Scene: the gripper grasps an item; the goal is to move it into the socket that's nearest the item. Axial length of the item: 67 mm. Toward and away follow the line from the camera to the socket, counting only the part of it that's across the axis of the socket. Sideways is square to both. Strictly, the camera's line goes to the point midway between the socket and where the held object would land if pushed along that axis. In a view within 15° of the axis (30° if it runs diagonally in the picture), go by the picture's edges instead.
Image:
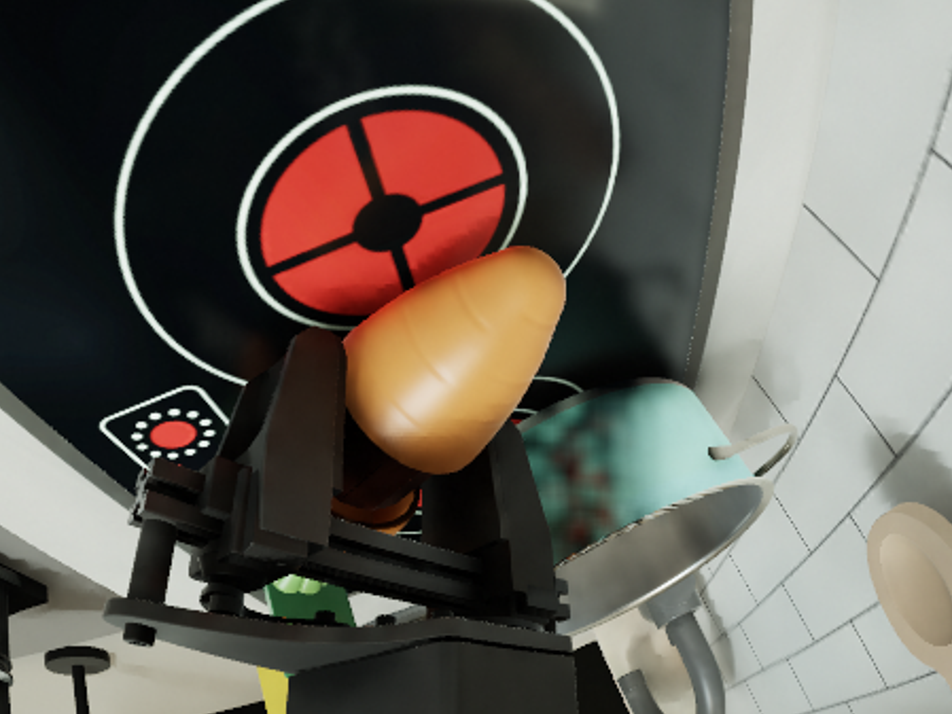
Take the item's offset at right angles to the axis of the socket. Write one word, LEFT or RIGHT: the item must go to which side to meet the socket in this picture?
RIGHT
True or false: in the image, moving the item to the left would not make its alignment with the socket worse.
False
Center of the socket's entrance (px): (355, 464)
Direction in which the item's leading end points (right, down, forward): [-0.56, 0.63, 0.53]
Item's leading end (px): (353, 451)
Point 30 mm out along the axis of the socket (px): (416, 383)
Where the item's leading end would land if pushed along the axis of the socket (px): (344, 462)
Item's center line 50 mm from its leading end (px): (494, 318)
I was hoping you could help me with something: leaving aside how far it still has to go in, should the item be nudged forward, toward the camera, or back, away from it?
back
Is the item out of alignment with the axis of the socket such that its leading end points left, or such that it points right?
Left
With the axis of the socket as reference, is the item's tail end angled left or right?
Right
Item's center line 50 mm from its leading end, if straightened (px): (466, 296)
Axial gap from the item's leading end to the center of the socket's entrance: 4.7 mm
